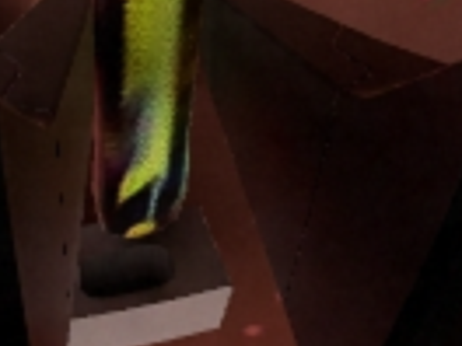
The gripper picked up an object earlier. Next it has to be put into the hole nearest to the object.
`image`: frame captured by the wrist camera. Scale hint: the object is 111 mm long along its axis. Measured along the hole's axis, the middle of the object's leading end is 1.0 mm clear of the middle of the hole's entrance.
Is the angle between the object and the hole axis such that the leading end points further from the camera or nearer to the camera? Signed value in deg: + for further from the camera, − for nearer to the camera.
-1
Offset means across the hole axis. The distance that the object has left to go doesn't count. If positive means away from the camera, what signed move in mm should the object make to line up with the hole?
-11.3 mm
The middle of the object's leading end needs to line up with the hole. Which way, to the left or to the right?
Left
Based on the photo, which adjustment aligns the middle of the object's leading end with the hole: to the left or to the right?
Left
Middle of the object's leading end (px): [137, 228]
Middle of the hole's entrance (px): [125, 271]
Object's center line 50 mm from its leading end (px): [145, 71]
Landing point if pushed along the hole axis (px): [137, 230]
